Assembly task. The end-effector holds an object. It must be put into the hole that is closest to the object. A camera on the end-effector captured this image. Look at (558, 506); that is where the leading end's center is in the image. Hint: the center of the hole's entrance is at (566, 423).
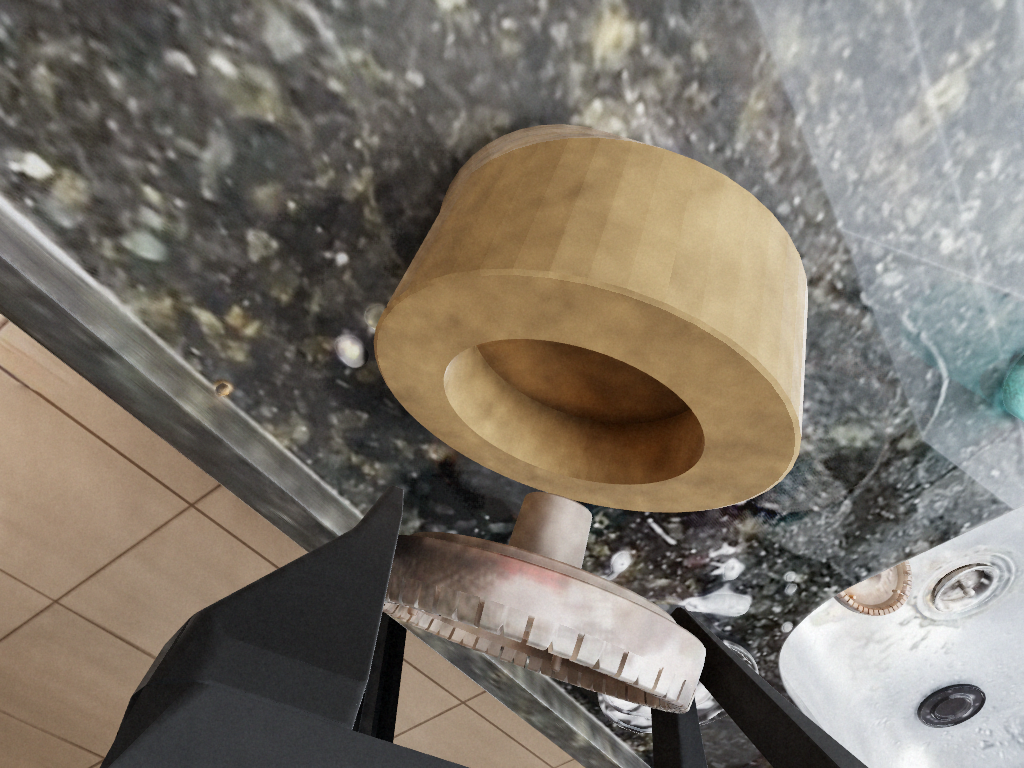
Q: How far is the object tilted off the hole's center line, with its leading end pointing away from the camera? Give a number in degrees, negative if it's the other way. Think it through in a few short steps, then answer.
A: Leading end at (558, 506)
30 mm back along its center line: (526, 619)
If it were straight, that would be at (526, 619)
The difference has a component of 0.4 px away from the camera
At about 0.62 px/mm, that's 0.4 / 0.62 = 0.6 mm
Its tail end leans asin(0.6 / 30) = 1° that way, so its leading end points toward the camera
Answer: -1
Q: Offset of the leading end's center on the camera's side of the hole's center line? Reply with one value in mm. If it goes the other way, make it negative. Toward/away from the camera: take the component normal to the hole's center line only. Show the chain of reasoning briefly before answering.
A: Leading end at (558, 506), hole at (566, 423)
Gap along the axis ≈ 20.6 mm
Pushed straight in, it lands at (577, 441)
Its miss has a component of 14.1 px away from the camera
Scale that way ≈ 1.59 px/mm
Offset = 14.1 / 1.59 = 8.9 mm
Answer: -8.9
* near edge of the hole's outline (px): (586, 348)
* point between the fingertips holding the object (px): (536, 567)
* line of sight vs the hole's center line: 62 deg
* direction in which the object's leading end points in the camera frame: [0.30, -0.82, 0.48]
